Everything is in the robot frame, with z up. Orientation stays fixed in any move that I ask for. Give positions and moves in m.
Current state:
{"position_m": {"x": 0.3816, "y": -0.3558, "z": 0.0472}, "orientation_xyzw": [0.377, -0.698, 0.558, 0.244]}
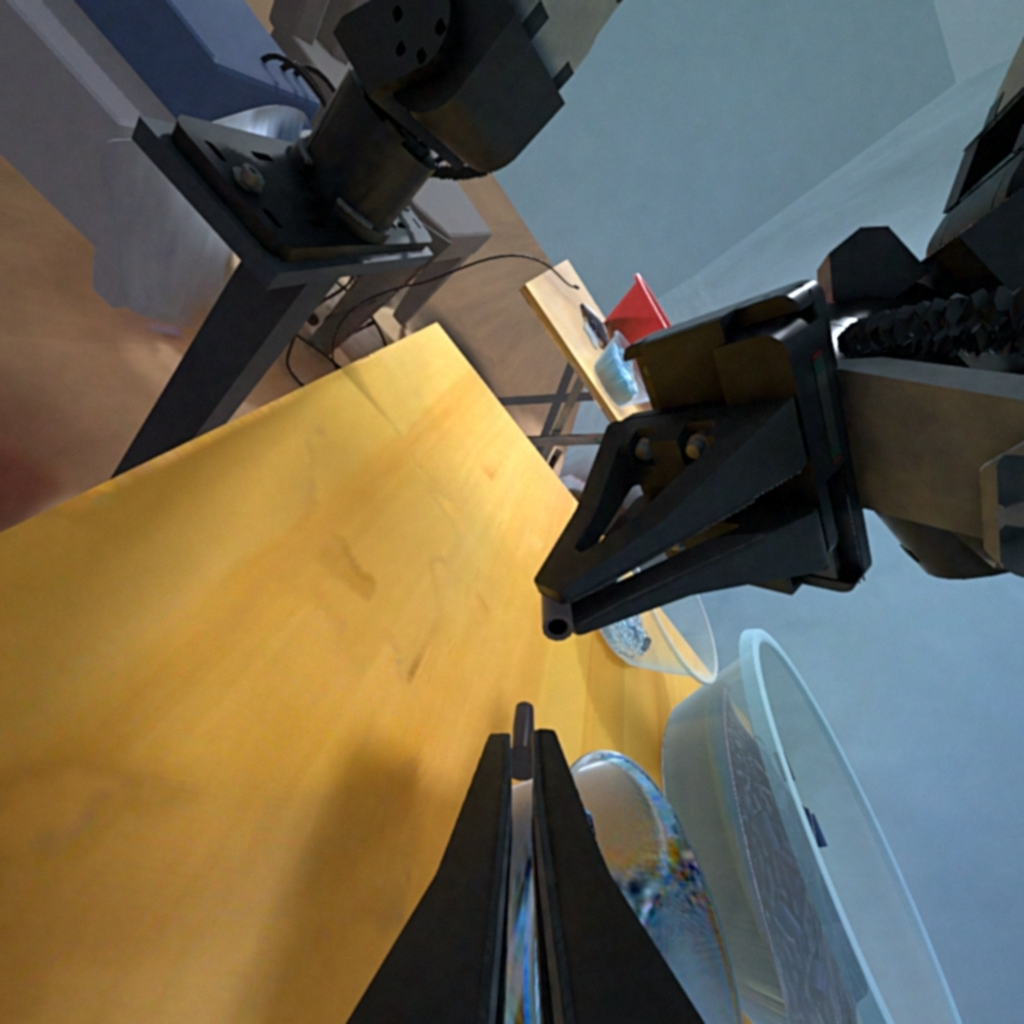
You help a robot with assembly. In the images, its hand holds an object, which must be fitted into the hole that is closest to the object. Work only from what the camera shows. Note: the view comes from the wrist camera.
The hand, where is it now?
{"x": 0.3816, "y": -0.3558, "z": 0.0472}

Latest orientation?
[0.377, -0.698, 0.558, 0.244]
